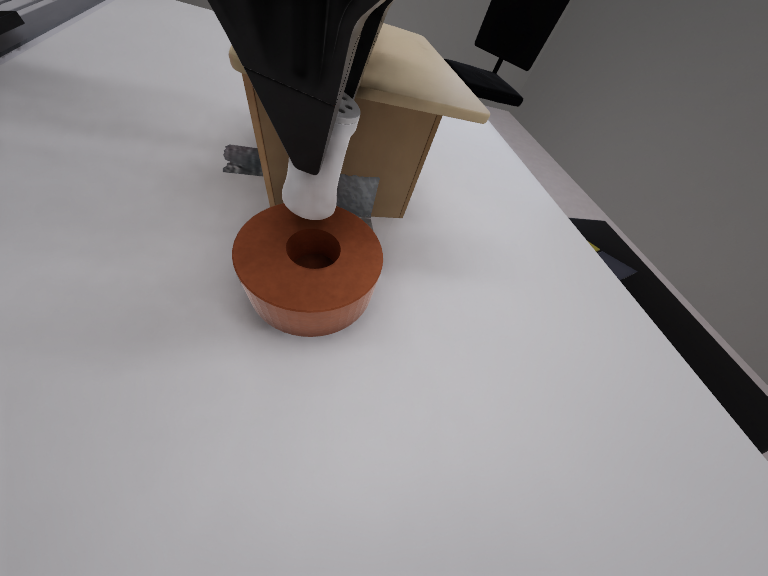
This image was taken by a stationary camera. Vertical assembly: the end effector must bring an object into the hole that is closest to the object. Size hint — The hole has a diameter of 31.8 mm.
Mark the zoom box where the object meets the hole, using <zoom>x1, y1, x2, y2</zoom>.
<zoom>230, 130, 410, 310</zoom>
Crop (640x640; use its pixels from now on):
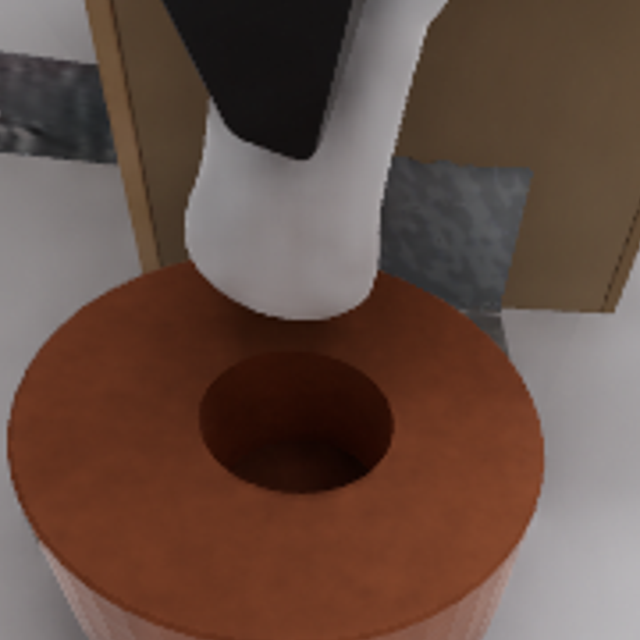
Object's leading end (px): (282,259)
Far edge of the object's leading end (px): (281,201)
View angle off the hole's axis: 41°
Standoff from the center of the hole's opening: 1.48 cm
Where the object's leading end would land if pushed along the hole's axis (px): (285,325)

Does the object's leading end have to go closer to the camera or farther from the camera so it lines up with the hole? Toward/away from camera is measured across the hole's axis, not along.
Closer

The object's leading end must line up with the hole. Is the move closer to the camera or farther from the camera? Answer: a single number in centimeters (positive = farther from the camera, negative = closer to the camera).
-2.22

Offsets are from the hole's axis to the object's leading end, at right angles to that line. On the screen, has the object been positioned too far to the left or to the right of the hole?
It has been positioned too far to the left.
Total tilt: 9°
